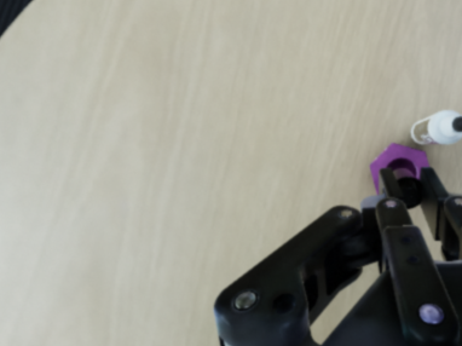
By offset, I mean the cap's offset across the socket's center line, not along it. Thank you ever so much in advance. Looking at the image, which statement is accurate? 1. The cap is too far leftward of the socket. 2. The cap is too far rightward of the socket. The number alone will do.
1
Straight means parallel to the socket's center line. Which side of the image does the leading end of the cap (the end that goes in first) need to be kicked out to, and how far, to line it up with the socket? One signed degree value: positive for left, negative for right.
-5°
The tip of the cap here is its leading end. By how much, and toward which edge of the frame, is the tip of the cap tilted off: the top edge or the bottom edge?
11° toward the top edge
